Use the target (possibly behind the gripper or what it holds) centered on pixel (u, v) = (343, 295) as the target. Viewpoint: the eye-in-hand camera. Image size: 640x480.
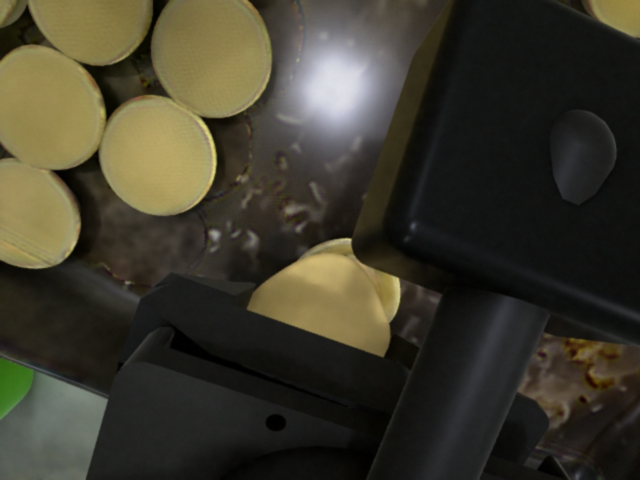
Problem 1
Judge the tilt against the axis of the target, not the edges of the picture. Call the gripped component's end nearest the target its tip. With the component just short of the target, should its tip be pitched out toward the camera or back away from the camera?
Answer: Back away from the camera
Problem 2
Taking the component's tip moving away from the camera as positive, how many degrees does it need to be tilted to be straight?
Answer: 3°
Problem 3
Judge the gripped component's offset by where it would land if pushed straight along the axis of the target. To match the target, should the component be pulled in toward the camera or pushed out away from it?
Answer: Pulled in
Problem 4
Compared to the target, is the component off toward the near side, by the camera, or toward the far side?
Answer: Toward the far side, 11.3 mm.
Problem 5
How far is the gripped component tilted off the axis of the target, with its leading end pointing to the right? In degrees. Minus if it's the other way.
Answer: 0
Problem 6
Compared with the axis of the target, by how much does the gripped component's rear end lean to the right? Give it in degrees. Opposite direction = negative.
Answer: 0
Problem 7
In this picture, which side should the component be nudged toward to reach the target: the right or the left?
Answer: It should be nudged toward the right.
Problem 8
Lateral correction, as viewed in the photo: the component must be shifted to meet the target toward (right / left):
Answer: Right
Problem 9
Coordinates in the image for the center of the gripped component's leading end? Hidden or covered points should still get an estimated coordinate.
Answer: [320, 322]
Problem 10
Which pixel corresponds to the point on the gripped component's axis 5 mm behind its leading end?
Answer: [319, 327]
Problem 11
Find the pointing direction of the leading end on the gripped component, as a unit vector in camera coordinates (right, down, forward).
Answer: [0.01, -0.29, 0.96]
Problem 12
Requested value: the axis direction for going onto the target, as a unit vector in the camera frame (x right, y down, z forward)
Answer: [0.02, -0.23, 0.97]
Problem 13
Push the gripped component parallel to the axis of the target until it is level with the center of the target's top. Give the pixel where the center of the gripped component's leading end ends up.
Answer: [320, 317]
